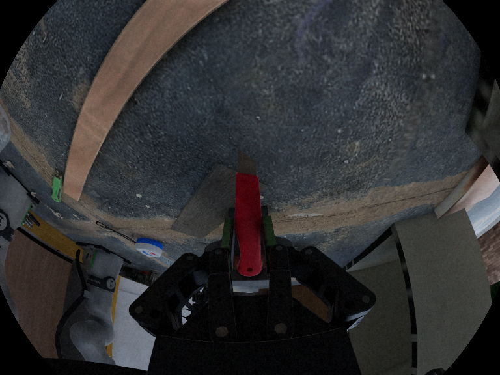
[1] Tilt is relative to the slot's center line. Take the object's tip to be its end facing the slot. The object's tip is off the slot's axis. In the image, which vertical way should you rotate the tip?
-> Up
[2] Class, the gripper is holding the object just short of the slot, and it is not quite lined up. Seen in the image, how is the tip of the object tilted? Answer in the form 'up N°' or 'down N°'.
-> down 24°
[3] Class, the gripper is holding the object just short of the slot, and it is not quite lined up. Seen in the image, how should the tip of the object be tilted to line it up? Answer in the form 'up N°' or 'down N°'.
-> up 24°
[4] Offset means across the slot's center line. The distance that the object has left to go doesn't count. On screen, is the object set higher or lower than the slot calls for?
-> lower
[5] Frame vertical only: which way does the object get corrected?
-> Toward the top
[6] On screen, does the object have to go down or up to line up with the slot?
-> Up
